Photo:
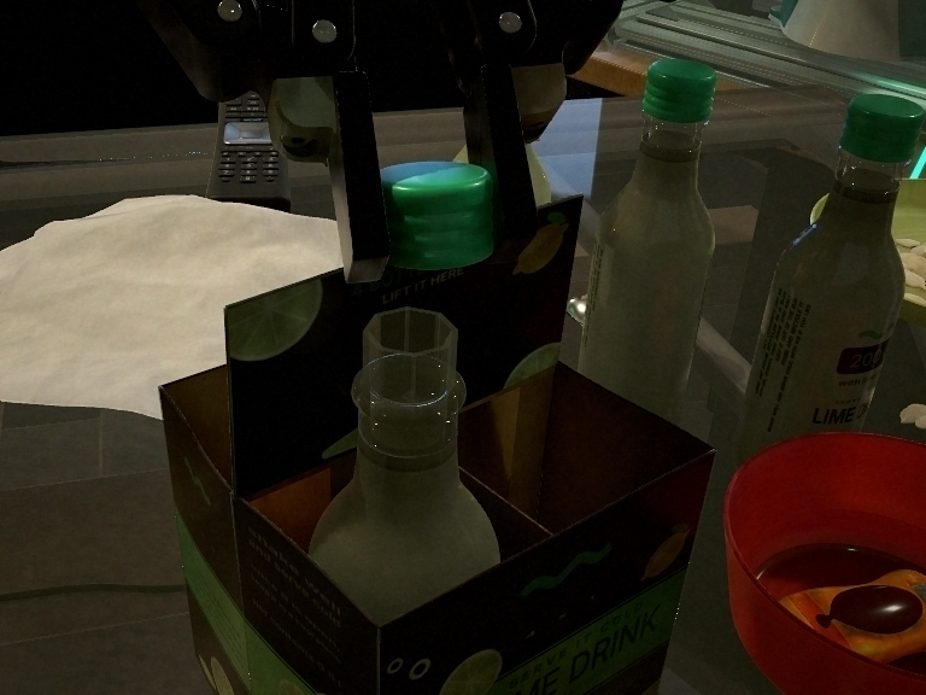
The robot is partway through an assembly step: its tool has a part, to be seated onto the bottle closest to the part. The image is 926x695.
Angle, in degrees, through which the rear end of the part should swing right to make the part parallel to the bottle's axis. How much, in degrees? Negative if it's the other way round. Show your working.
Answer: Lower end at (433, 252)
10 mm back along its center line: (432, 205)
If it were straight, that would be at (435, 209)
The difference has a component of 3.1 px left
At about 4.85 px/mm, that's 3.1 / 4.85 = 0.6 mm
Its rear end leans asin(0.6 / 10) = 3° that way, so its lower end points right
Final answer: 3

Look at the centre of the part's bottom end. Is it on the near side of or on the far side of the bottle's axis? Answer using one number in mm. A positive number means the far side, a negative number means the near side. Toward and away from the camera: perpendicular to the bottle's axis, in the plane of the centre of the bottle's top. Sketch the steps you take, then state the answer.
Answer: Lower end at (433, 252), bottle at (410, 330)
Gap along the axis ≈ 17.3 mm
Pushed straight on, it lands at (430, 322)
Its miss has a component of 9.1 px to the far side
Scale that way ≈ 2.41 px/mm
Offset = 9.1 / 2.41 = 3.8 mm
Final answer: 3.8

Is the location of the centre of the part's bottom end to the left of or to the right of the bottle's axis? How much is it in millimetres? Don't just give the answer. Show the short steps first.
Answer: Lower end at (433, 252), bottle at (410, 330)
Gap along the axis ≈ 17.3 mm
Pushed straight on, it lands at (430, 322)
Its miss has a component of 19.7 px right
Scale that way ≈ 4.59 px/mm
Offset = 19.7 / 4.59 = 4.3 mm
Final answer: right, 4.3 mm

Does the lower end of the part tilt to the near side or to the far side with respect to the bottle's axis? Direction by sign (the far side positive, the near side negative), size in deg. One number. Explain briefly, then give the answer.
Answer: If it were straight, the part would be seen about 62° from end-on
It's seen about 73° from end-on
Its rear end leans 73 - 62 = 11° to the far side, so its lower end points to the near side
Final answer: -11

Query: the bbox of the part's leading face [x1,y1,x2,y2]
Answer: [371, 235, 494, 271]

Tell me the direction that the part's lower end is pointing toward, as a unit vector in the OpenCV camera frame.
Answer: [0.02, 0.93, 0.38]

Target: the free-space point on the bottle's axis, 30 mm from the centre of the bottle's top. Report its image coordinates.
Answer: (414, 204)

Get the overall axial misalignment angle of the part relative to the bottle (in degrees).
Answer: 11°
